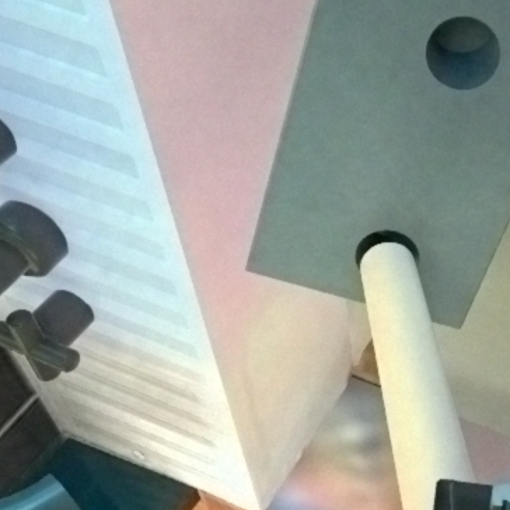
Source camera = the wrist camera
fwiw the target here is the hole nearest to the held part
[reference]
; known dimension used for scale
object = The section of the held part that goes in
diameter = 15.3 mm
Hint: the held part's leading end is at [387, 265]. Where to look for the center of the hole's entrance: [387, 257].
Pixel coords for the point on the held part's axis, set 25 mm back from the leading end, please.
[399, 316]
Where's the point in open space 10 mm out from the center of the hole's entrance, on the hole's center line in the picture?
[385, 277]
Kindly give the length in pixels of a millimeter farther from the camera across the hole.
2.9
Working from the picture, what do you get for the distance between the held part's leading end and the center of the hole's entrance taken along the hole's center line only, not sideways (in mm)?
7.4
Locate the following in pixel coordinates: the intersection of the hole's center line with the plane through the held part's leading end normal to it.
[386, 272]
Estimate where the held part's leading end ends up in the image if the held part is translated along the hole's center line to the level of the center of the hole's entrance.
[388, 250]
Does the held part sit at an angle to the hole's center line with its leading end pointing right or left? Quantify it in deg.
9.8 deg left
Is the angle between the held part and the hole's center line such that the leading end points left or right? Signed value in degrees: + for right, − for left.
-9.8
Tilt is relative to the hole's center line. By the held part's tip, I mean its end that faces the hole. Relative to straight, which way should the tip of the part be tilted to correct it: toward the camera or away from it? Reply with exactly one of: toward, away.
toward
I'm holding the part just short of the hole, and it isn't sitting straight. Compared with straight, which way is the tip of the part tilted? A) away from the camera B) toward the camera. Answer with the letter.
A
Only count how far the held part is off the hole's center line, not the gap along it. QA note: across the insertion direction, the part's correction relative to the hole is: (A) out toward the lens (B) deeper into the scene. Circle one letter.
B
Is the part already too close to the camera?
Yes
